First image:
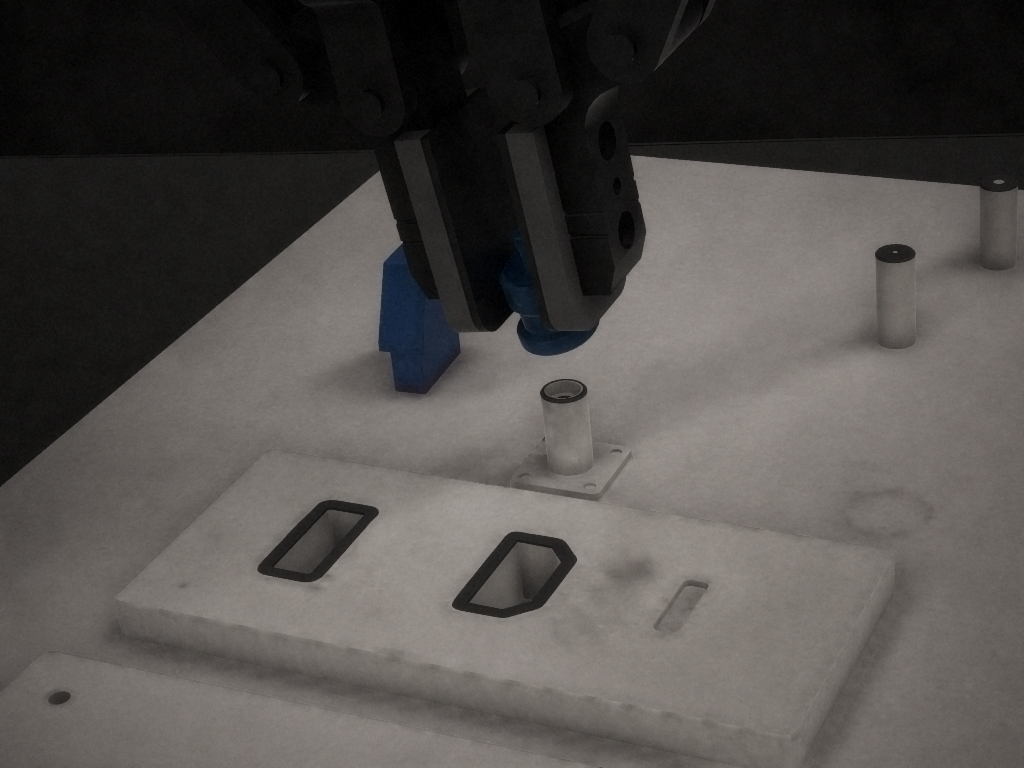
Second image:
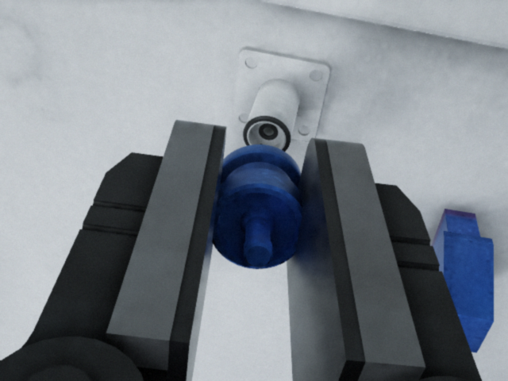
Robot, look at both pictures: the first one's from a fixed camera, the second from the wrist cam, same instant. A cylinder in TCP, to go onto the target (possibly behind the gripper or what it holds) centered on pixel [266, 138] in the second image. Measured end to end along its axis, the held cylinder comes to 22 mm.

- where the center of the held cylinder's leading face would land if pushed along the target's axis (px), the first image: (565, 382)
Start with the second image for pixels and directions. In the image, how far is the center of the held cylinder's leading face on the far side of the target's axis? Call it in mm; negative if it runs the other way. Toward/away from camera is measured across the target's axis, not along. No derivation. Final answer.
2.3
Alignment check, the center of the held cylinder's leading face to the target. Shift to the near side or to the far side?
near side
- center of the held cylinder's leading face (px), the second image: (257, 184)
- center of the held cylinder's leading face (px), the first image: (561, 331)
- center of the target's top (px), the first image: (563, 389)
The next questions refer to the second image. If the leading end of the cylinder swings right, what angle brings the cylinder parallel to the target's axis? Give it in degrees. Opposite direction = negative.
7
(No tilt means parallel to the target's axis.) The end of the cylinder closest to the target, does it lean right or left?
It leans left.
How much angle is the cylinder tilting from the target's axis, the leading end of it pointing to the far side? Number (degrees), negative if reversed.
15
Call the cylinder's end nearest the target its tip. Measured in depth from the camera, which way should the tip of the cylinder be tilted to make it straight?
Toward the camera
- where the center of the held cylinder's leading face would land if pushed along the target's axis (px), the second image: (267, 150)
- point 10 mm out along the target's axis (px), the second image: (256, 170)
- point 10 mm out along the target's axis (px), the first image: (558, 339)
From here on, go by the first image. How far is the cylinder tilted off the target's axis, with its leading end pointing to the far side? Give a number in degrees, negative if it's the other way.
9
